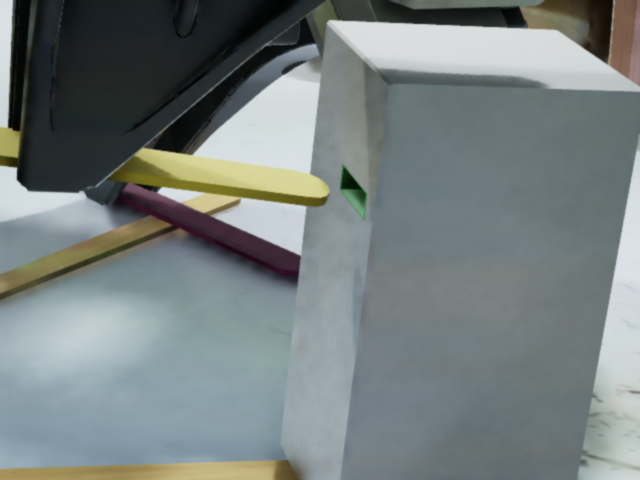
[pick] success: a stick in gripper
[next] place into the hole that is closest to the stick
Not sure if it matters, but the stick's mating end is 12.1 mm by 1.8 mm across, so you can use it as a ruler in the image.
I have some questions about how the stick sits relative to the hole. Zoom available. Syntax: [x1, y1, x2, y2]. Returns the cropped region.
[120, 70, 440, 390]
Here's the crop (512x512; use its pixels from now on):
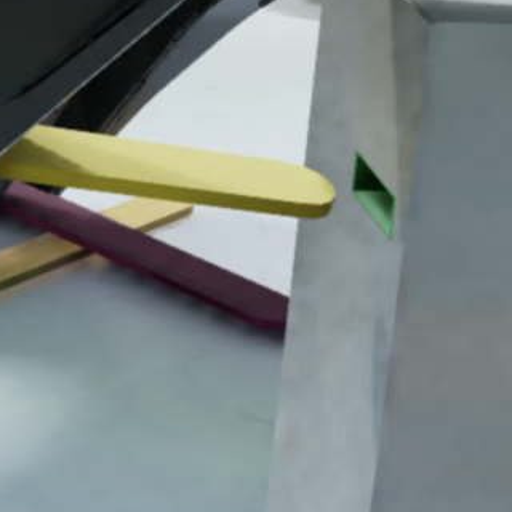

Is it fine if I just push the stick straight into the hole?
No. Tilt the stick's rear end 7 degrees toward the bottom of the picture and 4 degrees away from the viewer, pivoting on its leading end. Roll it 4 degrees anticlockwise, as seen from its rear end. Then push it straight in.

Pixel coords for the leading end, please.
(331, 194)

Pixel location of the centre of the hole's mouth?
(372, 194)

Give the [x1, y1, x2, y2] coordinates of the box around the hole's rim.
[353, 153, 393, 237]

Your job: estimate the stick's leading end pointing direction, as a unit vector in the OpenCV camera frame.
[0.93, 0.12, 0.34]

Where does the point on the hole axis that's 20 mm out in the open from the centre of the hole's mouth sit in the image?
(199, 191)

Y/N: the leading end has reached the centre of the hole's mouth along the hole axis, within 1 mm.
no

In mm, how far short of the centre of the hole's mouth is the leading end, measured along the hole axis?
4.8 mm

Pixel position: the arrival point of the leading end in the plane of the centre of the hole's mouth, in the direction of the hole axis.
(372, 194)

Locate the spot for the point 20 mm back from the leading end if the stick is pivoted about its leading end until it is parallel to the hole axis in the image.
(156, 191)
